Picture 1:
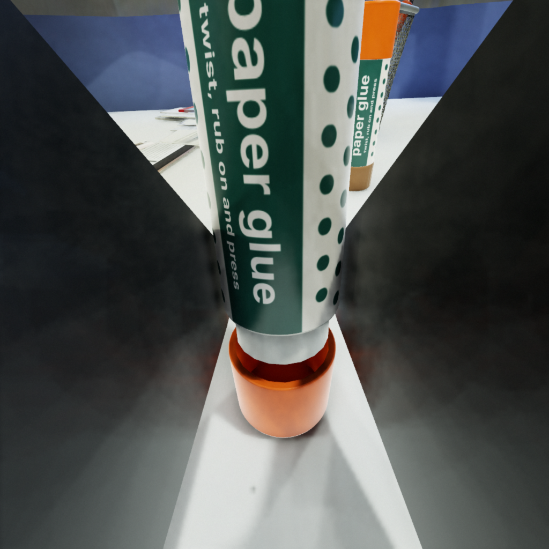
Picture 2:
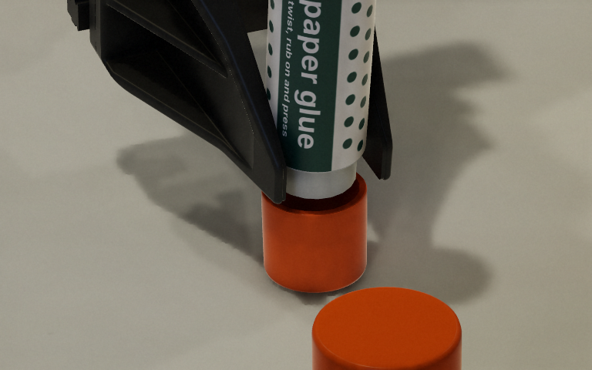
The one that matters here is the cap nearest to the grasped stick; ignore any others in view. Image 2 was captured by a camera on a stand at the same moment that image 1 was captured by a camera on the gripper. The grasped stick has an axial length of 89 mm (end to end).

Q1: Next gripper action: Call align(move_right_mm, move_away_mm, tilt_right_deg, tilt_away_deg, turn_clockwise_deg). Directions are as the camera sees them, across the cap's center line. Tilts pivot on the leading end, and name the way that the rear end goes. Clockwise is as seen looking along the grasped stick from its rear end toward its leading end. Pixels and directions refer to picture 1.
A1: align(-0.2, 0.2, 1, -8, 0)
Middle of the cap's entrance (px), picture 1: [281, 341]
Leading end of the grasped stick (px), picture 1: [282, 330]
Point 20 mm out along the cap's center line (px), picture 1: [280, 283]
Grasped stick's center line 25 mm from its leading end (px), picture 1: [279, 241]
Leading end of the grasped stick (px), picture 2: [312, 172]
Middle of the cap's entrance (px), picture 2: [314, 187]
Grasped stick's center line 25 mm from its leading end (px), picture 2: [317, 97]
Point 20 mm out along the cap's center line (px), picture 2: [312, 122]
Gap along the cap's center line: 4.6 mm
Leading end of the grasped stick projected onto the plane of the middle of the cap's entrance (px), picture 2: [313, 187]
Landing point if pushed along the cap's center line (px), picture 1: [282, 341]
